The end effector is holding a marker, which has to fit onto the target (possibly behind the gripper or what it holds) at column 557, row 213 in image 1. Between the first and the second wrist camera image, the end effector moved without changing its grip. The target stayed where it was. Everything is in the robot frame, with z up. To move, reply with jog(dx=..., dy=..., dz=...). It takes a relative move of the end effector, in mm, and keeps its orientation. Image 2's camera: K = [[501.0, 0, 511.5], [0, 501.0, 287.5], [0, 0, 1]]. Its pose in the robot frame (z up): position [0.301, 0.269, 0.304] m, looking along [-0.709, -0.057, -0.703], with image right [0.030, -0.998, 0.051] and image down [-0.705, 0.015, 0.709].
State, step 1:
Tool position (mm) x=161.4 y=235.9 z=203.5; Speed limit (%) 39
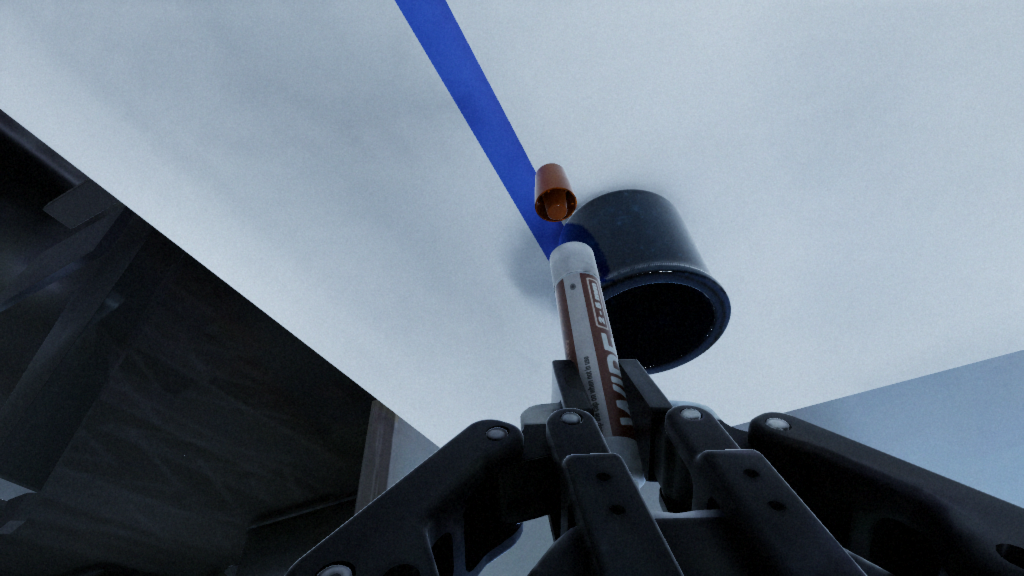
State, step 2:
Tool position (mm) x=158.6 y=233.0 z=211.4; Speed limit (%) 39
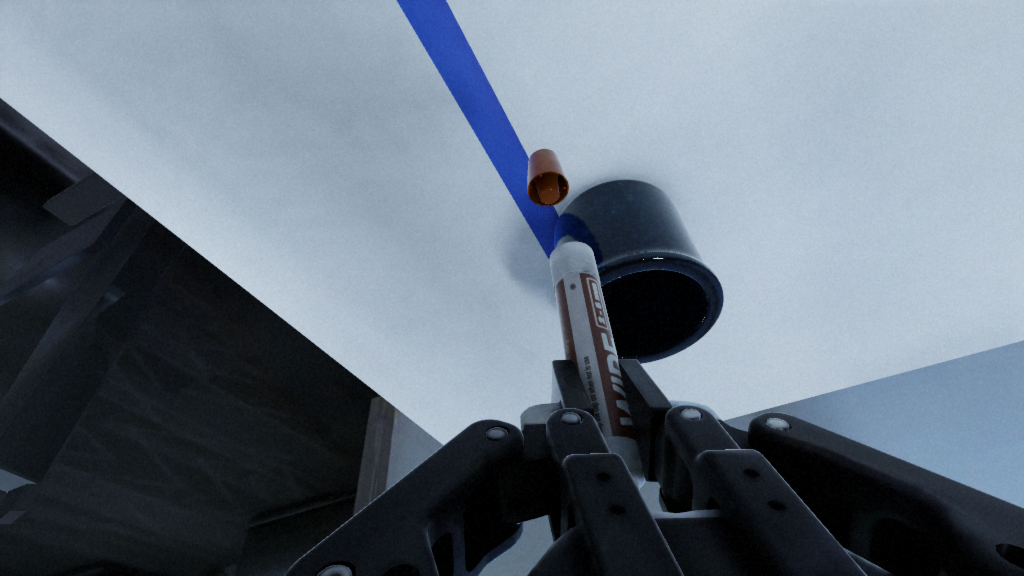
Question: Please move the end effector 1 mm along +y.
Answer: jog(dx=0.0, dy=1.0, dz=0.0)
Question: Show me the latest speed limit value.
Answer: 39%
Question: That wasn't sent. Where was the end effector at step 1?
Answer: x=161.4 y=235.9 z=203.5
